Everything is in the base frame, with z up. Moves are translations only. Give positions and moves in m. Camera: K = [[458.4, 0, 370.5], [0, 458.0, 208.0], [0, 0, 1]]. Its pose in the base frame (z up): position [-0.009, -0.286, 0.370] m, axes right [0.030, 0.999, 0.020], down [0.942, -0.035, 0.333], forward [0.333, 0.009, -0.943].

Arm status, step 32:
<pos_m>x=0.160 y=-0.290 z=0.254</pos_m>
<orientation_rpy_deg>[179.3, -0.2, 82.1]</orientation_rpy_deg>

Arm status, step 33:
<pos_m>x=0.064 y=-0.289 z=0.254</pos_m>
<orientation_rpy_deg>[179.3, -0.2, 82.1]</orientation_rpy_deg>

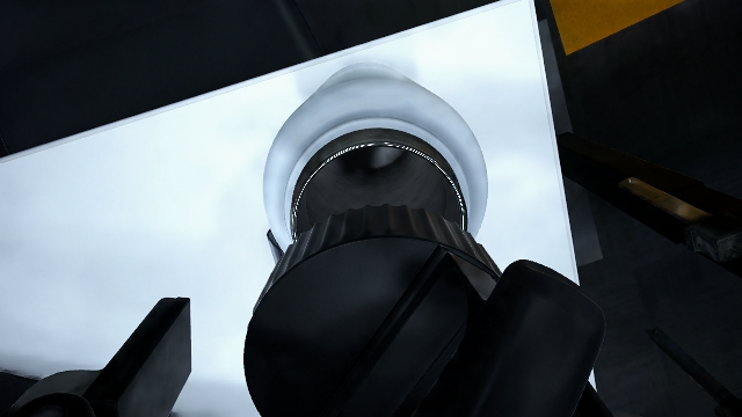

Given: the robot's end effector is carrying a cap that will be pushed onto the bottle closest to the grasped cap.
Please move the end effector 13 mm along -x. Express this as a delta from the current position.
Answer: x=-0.013 y=0.000 z=0.000
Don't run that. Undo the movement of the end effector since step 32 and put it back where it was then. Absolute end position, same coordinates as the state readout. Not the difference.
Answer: x=0.160 y=-0.290 z=0.254
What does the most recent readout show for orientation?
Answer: [179.3, -0.2, 82.1]
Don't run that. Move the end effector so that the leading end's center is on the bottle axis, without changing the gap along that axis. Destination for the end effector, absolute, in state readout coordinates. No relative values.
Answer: x=0.048 y=-0.289 z=0.254
